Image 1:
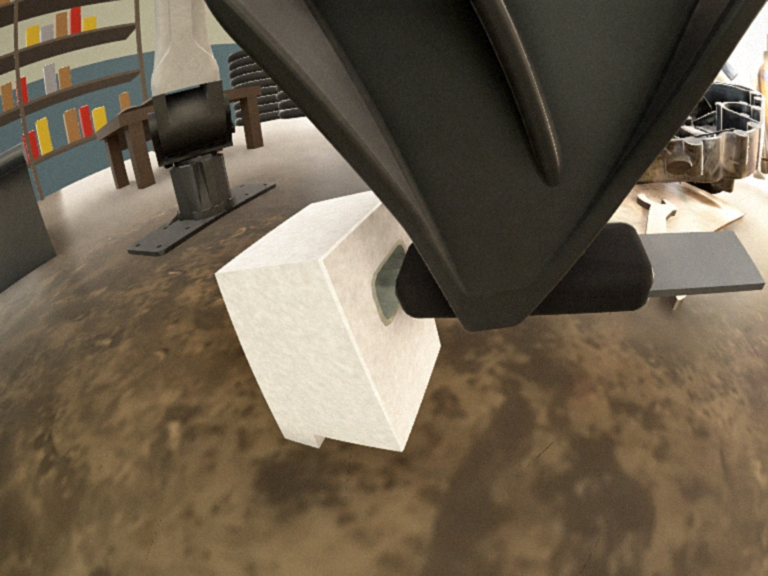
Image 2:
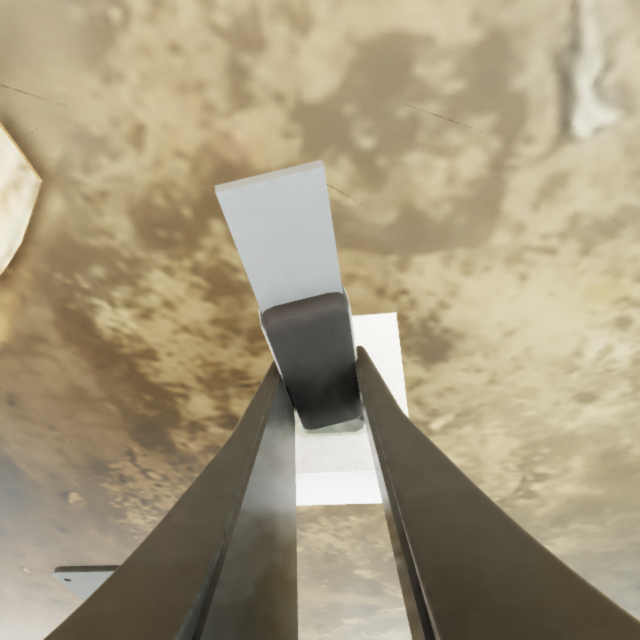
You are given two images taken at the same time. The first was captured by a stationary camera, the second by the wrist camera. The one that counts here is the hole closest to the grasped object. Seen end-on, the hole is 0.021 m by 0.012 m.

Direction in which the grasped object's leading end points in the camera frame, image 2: [0.14, 0.61, 0.78]
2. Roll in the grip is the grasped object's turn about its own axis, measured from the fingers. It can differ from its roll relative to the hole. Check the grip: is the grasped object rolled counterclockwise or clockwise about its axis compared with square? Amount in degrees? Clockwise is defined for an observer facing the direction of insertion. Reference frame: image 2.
7° counterclockwise
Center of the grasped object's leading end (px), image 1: (405, 277)
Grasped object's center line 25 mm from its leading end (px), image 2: (320, 370)
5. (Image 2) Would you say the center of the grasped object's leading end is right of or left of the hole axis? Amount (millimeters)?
0 mm
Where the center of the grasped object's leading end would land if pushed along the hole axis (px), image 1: (393, 278)
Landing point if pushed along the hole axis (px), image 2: (332, 416)
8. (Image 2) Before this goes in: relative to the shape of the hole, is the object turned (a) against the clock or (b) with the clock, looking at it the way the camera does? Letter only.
a
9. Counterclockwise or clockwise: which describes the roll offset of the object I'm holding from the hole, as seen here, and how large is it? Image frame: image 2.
Counterclockwise, 12°.
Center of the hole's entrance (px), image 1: (394, 279)
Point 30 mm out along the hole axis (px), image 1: (519, 272)
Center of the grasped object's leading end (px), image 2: (331, 412)
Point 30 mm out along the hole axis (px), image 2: (318, 364)
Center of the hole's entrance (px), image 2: (331, 415)
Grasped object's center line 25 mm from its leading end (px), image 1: (509, 270)
